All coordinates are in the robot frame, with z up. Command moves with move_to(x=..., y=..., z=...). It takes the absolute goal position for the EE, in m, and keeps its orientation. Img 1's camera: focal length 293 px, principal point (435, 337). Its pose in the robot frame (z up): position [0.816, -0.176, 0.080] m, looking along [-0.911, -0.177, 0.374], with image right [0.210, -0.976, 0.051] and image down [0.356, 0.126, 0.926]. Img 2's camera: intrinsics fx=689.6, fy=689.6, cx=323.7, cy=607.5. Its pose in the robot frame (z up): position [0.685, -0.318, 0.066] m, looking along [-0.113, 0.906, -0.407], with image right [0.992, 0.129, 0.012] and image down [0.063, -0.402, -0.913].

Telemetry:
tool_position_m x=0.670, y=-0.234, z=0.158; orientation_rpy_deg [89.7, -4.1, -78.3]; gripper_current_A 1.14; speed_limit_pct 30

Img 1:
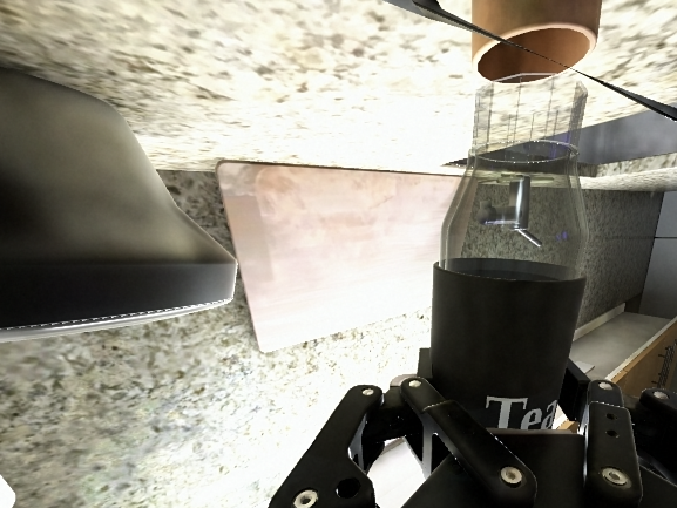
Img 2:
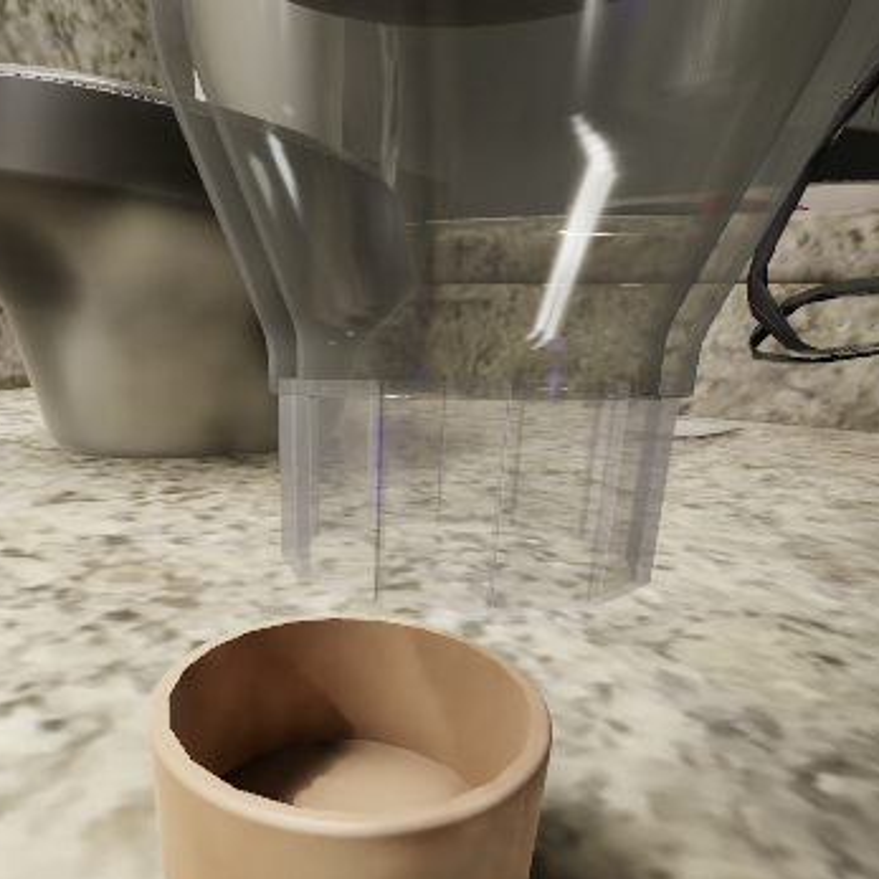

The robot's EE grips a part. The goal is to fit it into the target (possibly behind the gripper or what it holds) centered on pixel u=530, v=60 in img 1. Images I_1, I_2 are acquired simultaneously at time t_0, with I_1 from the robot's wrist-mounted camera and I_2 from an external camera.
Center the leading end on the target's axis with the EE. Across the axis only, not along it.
move_to(x=0.658, y=-0.240, z=0.158)
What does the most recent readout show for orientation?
[89.7, -4.1, -78.3]
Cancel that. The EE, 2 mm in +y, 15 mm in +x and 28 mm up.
move_to(x=0.685, y=-0.232, z=0.186)
